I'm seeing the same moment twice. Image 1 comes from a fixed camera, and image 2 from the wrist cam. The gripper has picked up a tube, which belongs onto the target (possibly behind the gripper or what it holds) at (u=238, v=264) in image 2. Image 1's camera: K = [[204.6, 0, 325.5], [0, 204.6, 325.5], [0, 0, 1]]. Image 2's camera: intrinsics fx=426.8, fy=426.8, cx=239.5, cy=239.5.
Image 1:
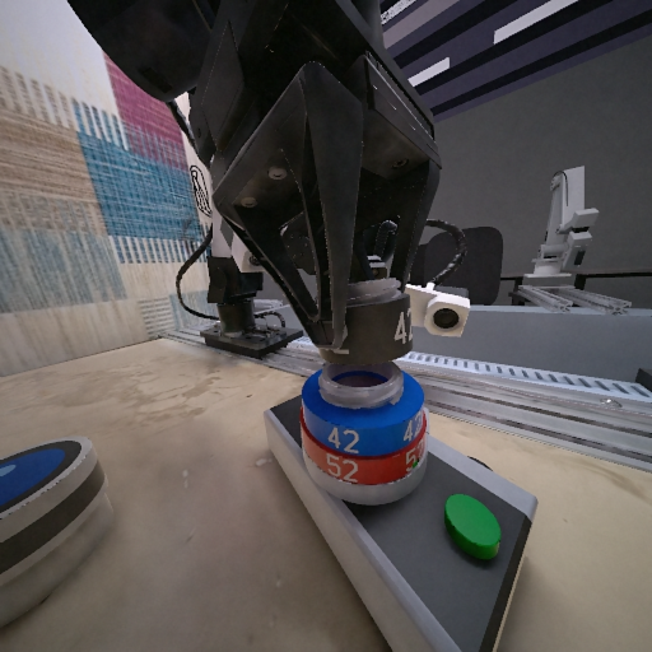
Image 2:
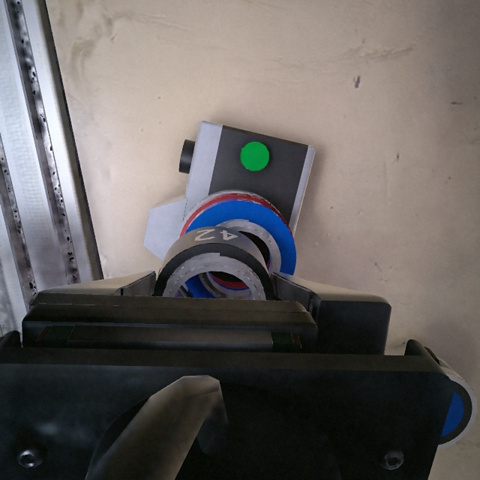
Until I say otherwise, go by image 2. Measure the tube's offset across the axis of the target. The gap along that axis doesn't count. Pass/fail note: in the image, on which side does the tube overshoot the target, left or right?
Left
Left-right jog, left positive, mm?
-12.3 mm
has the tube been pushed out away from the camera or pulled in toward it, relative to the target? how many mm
pushed out away from the camera, 3.2 mm
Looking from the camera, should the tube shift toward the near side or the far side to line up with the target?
Near side
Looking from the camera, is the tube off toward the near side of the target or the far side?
Far side
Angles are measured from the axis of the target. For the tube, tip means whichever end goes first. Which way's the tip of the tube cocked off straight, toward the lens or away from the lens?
Toward
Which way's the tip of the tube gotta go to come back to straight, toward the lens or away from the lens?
Away
